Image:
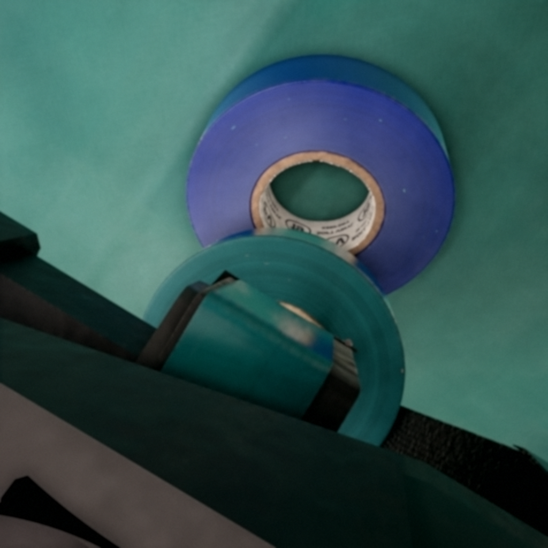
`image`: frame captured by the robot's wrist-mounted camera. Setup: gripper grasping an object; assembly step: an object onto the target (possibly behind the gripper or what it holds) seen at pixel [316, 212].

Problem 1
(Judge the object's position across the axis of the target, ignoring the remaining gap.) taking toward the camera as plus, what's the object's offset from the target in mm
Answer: -33.8 mm

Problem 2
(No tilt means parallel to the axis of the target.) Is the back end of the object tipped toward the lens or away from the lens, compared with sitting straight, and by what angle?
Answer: Toward the lens, 28°

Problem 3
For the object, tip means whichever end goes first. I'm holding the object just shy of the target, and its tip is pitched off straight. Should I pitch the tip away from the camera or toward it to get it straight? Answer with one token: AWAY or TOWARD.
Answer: TOWARD

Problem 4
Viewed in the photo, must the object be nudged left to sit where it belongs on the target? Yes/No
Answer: No

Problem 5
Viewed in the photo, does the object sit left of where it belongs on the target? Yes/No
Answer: Yes
